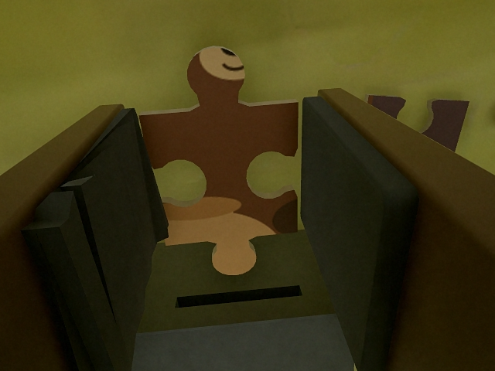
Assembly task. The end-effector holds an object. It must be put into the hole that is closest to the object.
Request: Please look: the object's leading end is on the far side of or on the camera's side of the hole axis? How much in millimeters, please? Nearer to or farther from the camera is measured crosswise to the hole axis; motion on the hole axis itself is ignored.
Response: 0 mm
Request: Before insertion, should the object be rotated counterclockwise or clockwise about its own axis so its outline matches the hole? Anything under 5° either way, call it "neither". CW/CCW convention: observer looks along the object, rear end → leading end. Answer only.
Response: neither
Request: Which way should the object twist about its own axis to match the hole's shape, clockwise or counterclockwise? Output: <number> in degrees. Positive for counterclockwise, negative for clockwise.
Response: -1
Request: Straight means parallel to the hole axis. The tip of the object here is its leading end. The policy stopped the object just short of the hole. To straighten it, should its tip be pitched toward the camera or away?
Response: Its tip should be pitched toward the camera.
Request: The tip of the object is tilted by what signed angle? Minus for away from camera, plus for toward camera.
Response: -6°
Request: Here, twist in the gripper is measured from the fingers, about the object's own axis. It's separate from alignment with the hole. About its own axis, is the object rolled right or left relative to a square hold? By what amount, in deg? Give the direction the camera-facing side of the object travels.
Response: 1° right
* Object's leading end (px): (235, 271)
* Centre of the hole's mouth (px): (238, 296)
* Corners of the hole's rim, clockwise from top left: (176, 297), (299, 285), (302, 295), (174, 308)
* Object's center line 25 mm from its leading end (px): (226, 177)
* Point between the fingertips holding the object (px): (227, 167)
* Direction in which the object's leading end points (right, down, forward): [0.06, 0.88, 0.46]
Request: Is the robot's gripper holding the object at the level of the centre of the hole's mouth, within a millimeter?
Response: No
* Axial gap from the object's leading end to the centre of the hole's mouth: 7 mm
